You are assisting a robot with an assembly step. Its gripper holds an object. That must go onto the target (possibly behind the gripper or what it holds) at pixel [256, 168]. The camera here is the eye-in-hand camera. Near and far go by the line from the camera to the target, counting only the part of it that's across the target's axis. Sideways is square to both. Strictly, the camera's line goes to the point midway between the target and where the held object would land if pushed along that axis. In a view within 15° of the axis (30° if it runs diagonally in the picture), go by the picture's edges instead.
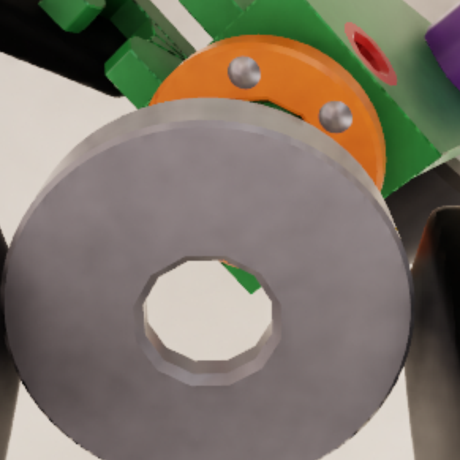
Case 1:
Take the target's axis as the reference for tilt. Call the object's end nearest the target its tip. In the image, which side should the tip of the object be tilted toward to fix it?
Right

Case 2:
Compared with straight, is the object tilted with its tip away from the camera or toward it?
It's tilted with its tip away from the camera.

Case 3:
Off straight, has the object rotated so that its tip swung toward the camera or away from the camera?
Away from the camera

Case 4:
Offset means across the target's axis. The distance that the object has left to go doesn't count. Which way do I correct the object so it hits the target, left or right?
left
